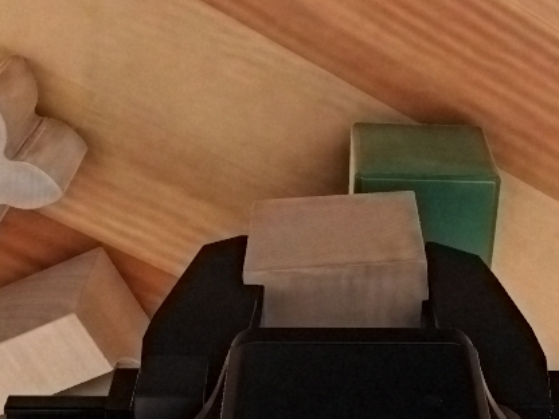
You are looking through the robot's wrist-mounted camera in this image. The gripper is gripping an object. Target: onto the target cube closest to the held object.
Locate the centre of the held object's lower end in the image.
[339, 262]
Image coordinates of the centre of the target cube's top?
[424, 242]
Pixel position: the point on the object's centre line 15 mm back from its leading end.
[340, 300]
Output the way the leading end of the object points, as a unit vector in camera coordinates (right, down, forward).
[-0.08, -0.48, 0.87]
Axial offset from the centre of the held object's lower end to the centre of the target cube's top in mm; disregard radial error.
7.4 mm
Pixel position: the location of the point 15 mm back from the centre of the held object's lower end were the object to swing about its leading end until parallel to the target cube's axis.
[340, 302]
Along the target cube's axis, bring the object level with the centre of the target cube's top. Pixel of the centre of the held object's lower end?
[339, 245]
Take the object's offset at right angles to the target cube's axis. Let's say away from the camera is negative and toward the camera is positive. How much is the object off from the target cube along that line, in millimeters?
+1.3 mm
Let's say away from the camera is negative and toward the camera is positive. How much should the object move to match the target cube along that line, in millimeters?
-1.3 mm
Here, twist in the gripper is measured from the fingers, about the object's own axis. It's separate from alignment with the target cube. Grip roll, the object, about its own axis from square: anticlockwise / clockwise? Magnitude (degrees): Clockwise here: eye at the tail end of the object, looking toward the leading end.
5.2° anticlockwise
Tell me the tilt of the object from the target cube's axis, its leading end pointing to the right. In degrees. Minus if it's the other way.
-0.1
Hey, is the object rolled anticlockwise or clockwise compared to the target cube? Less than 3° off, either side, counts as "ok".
anticlockwise
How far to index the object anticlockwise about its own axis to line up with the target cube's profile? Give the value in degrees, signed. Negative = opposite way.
-5.7
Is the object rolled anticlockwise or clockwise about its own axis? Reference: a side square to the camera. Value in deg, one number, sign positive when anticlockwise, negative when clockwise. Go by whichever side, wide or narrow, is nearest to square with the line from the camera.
3.0
